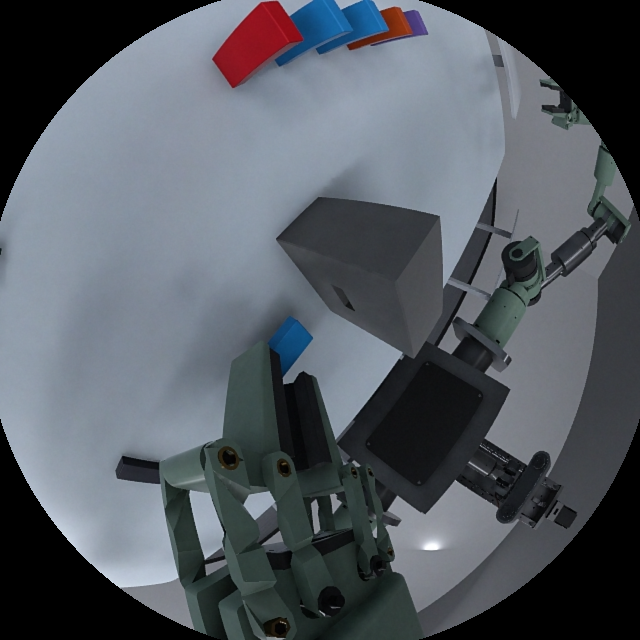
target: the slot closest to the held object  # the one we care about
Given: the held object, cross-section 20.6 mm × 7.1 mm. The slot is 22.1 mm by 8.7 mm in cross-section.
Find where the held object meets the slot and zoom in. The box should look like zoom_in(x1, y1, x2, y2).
zoom_in(250, 240, 380, 370)
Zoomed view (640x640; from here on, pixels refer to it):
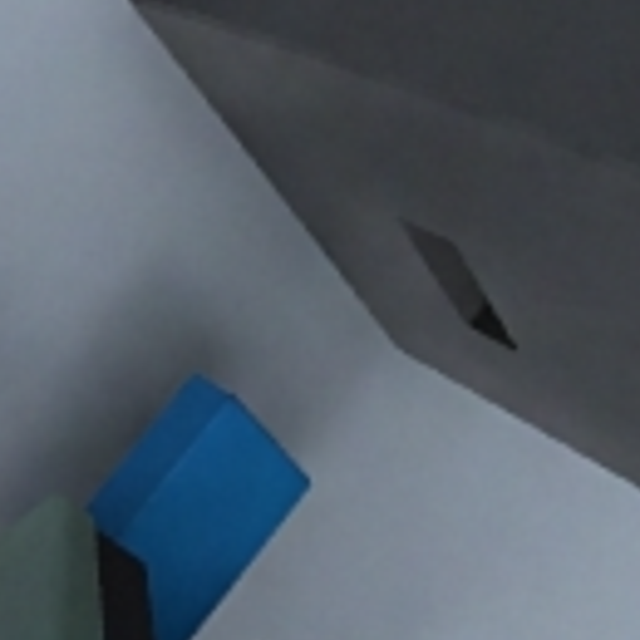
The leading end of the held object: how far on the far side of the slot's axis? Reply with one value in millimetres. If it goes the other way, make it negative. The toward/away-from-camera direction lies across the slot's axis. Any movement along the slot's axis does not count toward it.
6.8
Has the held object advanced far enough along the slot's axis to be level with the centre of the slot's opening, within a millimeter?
No
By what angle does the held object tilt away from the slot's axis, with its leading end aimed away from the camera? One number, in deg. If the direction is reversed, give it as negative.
4
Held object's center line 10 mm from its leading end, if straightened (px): [201, 498]
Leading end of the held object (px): [257, 428]
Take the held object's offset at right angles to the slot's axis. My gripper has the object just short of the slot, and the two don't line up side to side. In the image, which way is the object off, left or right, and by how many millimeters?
Left, 7.7 mm
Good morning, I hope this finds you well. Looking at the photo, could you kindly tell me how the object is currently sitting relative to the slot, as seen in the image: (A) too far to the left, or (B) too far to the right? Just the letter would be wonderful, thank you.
A
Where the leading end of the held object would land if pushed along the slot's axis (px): [396, 256]
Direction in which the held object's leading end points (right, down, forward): [0.60, -0.77, 0.21]
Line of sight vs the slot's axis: 74°
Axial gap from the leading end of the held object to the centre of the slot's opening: 25.3 mm
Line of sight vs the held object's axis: 82°
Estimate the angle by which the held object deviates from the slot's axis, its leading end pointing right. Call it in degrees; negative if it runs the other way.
0
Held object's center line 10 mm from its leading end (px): [201, 498]
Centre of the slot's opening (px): [460, 287]
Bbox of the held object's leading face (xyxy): [193, 368, 316, 483]
